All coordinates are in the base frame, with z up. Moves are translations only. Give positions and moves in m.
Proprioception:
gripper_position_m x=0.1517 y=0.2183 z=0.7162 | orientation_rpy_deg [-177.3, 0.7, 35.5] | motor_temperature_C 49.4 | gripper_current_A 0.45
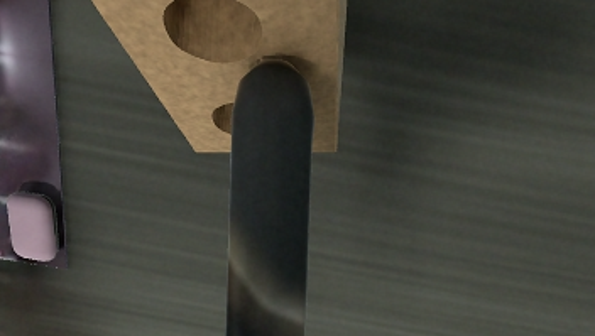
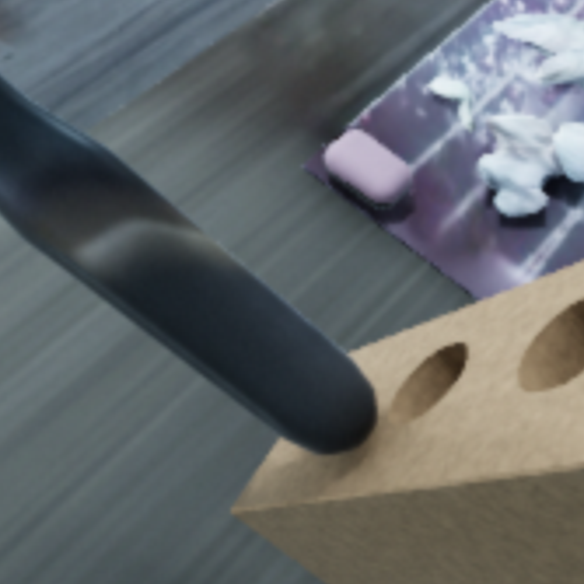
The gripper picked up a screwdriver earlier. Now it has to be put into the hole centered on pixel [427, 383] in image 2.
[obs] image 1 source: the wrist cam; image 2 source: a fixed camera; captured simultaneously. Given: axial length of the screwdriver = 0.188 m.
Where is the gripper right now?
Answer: x=0.1517 y=0.2183 z=0.7162
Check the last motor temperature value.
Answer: 49.4 C
